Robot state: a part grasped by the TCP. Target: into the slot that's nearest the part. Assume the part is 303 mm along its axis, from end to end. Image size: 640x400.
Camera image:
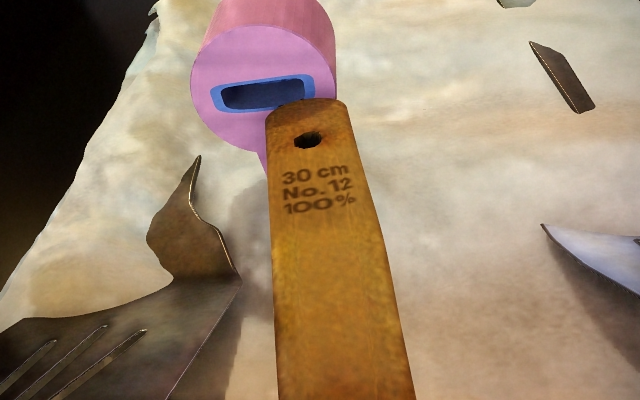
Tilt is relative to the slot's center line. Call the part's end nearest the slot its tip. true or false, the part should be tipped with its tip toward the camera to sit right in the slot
true
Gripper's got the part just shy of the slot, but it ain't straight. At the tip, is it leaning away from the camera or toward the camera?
Away
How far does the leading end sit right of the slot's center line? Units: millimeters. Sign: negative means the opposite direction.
12
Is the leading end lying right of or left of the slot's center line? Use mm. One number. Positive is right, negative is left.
12
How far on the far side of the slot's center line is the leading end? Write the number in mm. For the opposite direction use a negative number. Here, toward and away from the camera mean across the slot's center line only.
2
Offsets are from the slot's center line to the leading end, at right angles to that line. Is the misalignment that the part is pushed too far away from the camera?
Yes
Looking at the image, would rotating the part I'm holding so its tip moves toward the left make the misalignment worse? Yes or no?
Yes
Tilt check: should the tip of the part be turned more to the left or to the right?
right
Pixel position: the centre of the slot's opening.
(263, 95)
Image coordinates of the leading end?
(305, 109)
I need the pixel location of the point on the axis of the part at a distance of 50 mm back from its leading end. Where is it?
(324, 231)
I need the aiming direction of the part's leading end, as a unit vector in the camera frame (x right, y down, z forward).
[-0.10, -0.63, 0.77]
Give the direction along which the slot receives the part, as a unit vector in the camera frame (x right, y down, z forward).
[0.01, -0.66, 0.75]
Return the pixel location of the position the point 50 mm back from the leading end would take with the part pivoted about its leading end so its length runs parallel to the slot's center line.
(297, 239)
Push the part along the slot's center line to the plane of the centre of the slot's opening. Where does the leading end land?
(305, 108)
